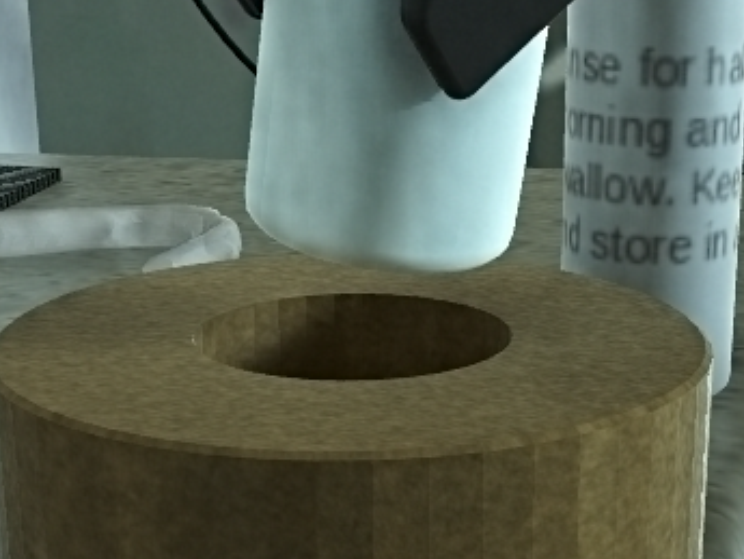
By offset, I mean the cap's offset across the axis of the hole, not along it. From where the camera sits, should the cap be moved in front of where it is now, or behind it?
in front

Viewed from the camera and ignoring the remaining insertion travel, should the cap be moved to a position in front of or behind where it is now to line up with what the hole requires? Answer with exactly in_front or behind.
in_front

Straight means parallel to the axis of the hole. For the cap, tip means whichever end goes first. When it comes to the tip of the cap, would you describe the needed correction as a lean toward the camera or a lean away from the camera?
Toward

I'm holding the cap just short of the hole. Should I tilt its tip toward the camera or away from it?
Toward the camera.

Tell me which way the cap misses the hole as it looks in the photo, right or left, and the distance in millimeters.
Right, 2.8 millimeters

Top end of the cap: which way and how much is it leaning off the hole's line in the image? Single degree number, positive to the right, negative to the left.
8°
